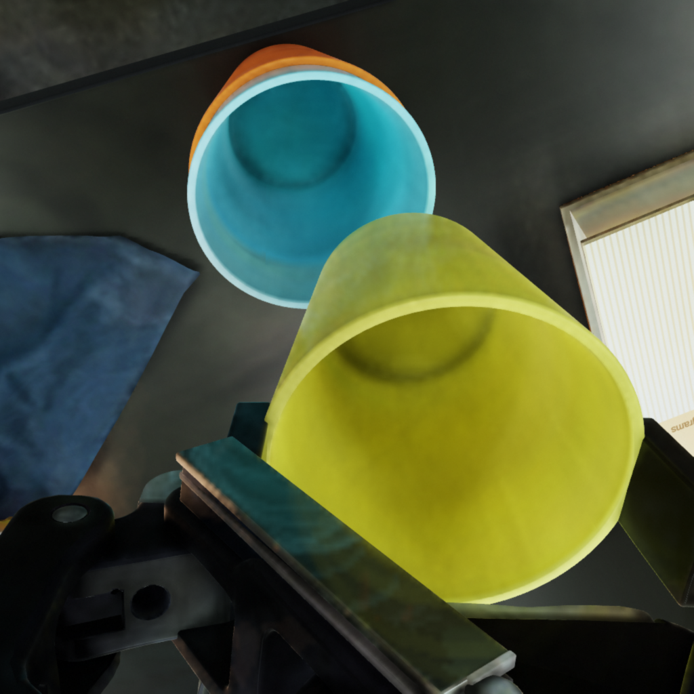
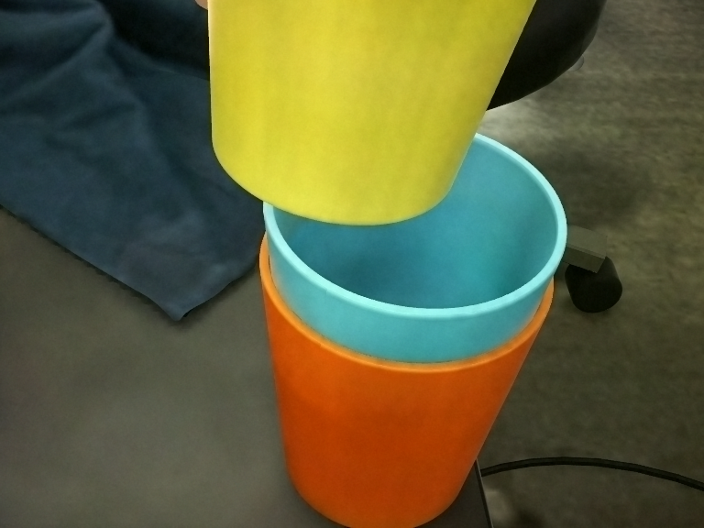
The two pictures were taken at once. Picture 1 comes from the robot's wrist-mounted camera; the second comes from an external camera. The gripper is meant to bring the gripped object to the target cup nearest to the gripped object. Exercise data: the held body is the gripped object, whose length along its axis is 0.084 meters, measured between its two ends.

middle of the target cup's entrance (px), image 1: (314, 200)
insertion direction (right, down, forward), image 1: [-0.14, -0.53, 0.84]
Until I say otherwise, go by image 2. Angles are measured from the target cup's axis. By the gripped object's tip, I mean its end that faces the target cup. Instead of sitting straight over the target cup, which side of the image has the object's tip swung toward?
Left
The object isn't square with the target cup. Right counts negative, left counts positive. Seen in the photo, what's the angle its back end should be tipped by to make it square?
4°
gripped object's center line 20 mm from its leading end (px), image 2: (348, 81)
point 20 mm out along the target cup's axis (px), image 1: (321, 225)
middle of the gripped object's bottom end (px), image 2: (333, 157)
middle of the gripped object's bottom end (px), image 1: (408, 300)
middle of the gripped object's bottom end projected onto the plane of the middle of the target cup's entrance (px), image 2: (322, 258)
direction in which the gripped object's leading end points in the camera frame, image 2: [-0.18, 0.79, 0.59]
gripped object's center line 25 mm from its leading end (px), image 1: (417, 338)
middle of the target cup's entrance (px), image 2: (416, 207)
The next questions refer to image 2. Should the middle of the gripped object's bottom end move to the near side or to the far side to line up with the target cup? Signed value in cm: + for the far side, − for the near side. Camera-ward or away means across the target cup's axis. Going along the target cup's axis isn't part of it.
+2.39
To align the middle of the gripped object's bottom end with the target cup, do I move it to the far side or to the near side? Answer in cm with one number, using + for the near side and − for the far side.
-2.39
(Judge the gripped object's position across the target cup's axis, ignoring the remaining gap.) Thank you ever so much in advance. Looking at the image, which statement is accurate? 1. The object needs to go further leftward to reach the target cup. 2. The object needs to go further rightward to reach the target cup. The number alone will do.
2
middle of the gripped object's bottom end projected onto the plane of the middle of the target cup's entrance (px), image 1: (388, 256)
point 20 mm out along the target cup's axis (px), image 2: (425, 145)
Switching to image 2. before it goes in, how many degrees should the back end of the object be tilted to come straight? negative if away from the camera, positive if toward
+6°
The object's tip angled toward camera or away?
toward
